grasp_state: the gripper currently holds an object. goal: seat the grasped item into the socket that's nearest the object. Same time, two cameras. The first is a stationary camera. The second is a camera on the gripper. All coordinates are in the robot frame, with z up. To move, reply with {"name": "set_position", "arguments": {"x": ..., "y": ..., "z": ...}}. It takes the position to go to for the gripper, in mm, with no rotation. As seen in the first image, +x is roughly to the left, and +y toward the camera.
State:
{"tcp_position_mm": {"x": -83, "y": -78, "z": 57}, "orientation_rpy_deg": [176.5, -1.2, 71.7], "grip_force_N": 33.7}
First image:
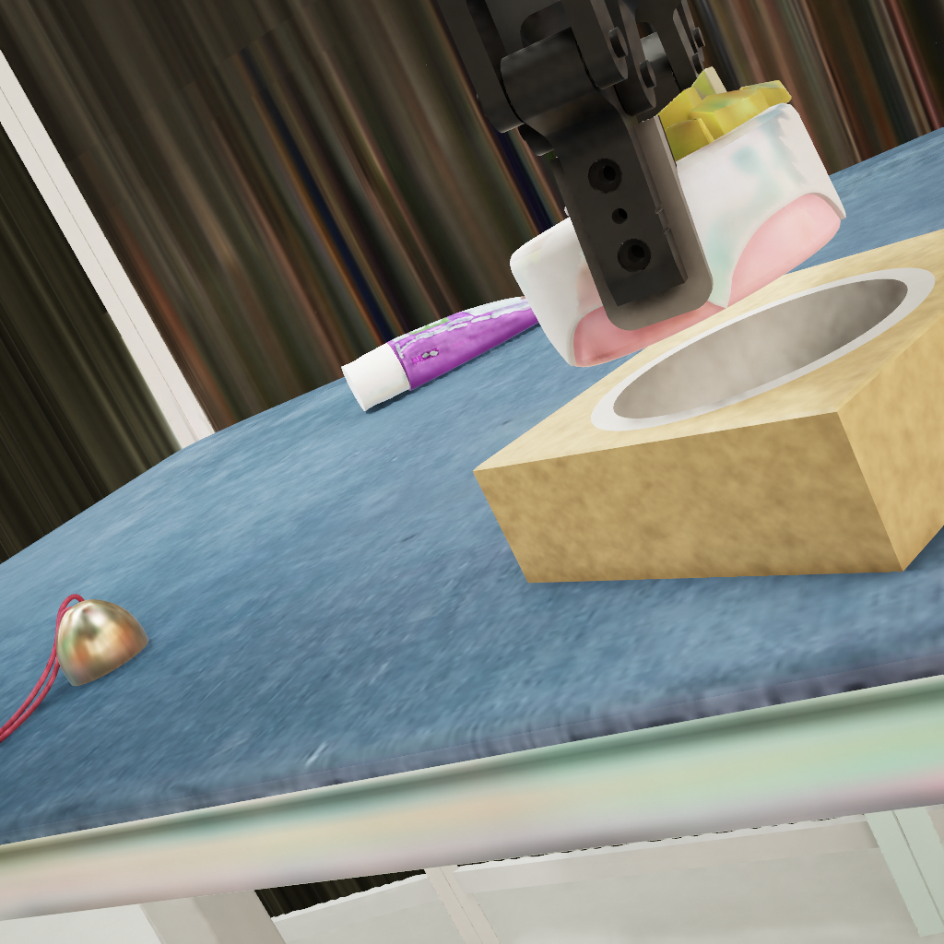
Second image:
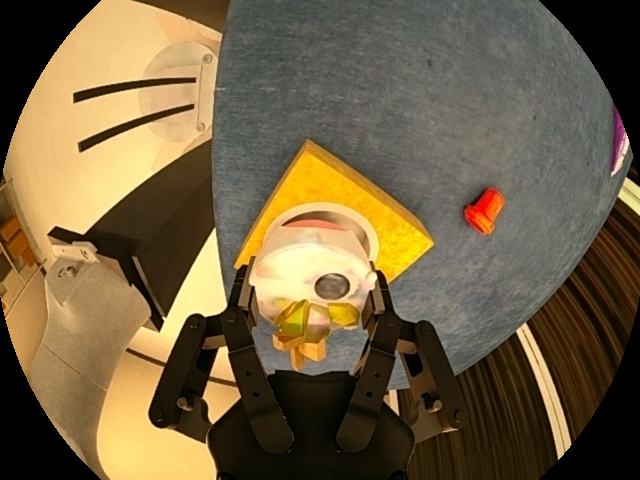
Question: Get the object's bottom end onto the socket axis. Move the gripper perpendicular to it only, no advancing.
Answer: {"name": "set_position", "arguments": {"x": -90, "y": -82, "z": 57}}
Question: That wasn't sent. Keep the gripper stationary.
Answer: {"name": "set_position", "arguments": {"x": -83, "y": -78, "z": 57}}
